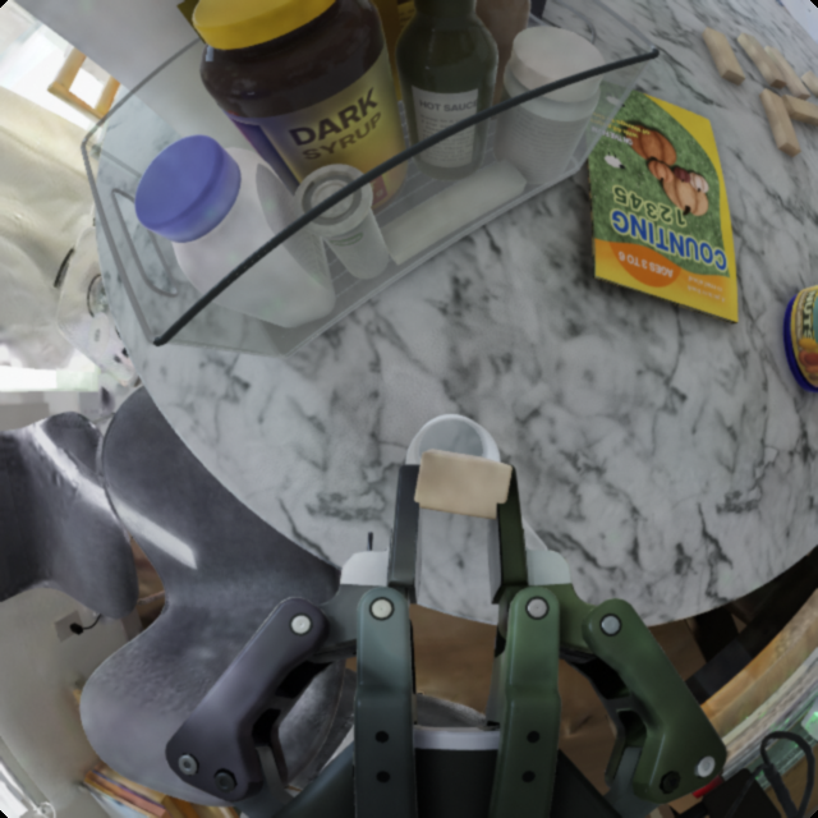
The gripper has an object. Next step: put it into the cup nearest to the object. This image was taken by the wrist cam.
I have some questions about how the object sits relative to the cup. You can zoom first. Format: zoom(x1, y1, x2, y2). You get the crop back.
zoom(350, 380, 570, 600)
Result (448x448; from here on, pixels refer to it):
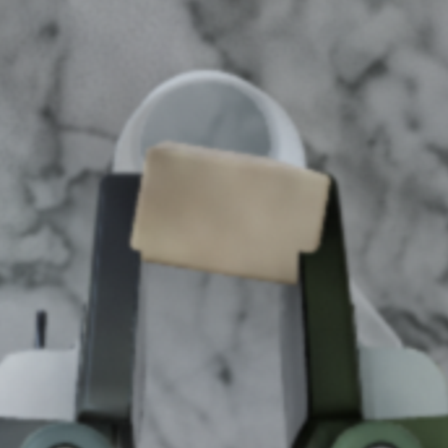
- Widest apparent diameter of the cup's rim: 184 px
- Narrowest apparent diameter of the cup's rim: 179 px

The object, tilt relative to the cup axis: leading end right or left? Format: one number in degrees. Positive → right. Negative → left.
+0.2

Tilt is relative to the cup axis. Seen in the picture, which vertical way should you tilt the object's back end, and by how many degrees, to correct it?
Down, 7.6°
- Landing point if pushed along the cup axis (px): [210, 172]
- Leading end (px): [212, 183]
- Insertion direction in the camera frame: [0.08, -0.04, 1.00]

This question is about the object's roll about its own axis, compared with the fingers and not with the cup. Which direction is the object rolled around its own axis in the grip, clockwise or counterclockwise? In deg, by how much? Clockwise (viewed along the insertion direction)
8.7° clockwise
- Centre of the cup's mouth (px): [210, 173]
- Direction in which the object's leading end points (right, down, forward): [0.08, 0.09, 0.99]
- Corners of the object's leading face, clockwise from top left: [163, 140], [272, 158], [260, 225], [152, 207]

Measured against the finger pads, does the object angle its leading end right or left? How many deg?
0.4° right
